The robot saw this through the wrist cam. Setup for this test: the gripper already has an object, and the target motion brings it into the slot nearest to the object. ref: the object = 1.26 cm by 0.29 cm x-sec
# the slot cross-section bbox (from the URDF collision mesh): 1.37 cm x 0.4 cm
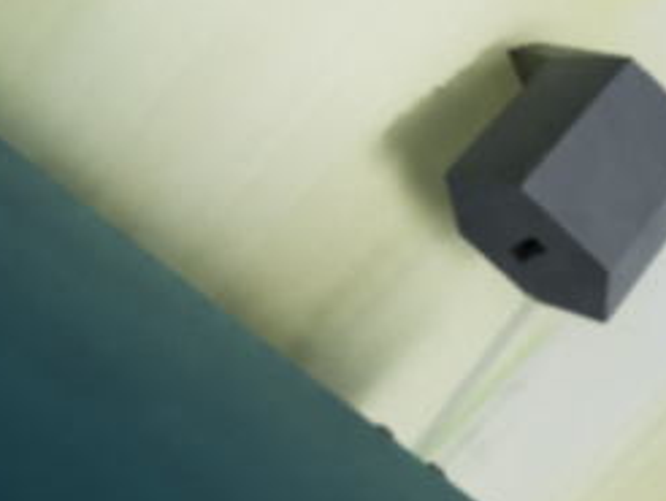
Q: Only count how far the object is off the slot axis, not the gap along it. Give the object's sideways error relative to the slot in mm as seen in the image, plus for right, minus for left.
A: +6.9 mm

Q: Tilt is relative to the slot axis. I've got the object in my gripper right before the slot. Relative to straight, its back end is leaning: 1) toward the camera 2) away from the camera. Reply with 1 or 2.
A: 2

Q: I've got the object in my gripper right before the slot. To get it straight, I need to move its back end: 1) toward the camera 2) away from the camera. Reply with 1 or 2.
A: 1

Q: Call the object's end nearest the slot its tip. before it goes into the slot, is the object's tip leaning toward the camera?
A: yes
